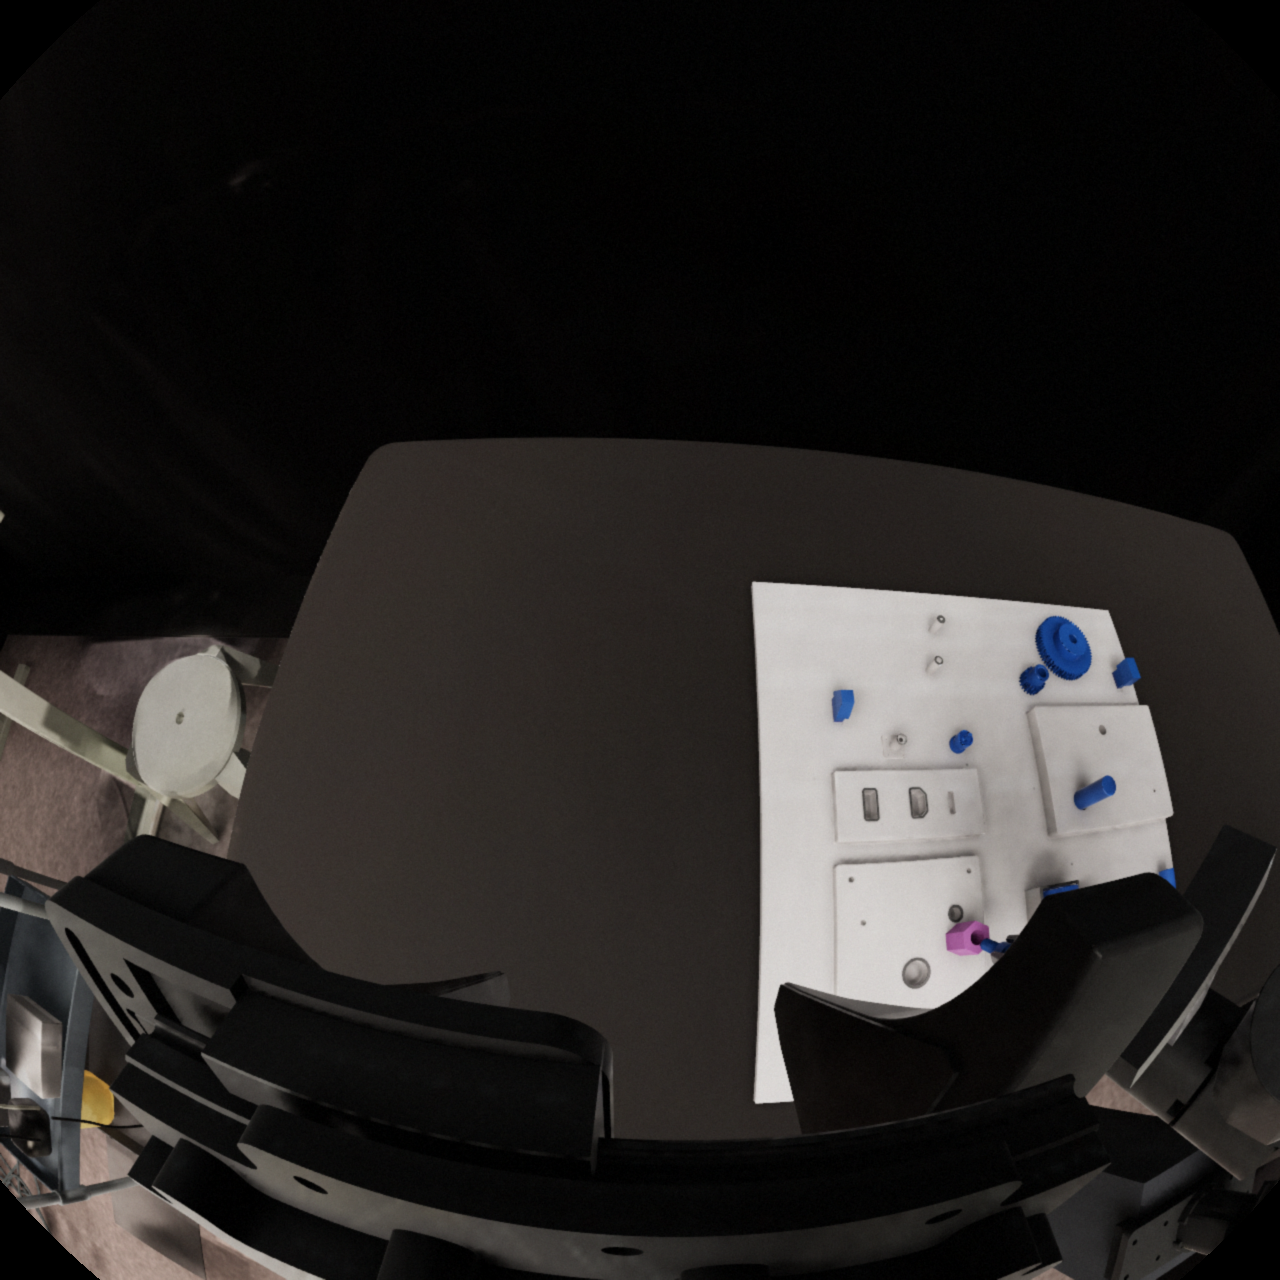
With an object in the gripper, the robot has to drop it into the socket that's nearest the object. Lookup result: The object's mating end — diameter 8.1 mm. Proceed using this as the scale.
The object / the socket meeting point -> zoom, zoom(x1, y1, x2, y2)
zoom(930, 890, 1030, 990)
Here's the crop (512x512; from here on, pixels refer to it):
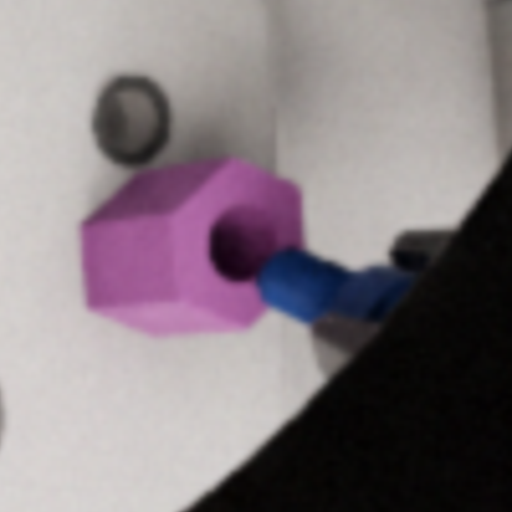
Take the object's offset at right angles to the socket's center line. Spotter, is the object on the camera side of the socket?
No
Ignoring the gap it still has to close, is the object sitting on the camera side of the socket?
No
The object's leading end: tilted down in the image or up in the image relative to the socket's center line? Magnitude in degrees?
up, 16°
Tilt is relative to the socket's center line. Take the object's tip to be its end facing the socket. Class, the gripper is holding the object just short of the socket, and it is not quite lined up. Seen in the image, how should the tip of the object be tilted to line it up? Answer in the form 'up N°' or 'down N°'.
down 16°
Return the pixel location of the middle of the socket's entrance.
(242, 243)
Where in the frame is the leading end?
(282, 277)
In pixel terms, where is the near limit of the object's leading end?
(255, 280)
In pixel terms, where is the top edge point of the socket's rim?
(241, 203)
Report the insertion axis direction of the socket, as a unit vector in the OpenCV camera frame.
[0.00, 0.50, 0.86]
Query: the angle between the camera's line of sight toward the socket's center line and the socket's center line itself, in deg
32°
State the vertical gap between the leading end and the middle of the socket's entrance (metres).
0.0027 m
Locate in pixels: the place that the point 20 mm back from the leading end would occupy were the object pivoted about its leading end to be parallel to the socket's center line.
(368, 267)
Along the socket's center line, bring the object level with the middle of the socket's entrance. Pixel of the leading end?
(271, 278)
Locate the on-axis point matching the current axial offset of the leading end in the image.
(253, 241)
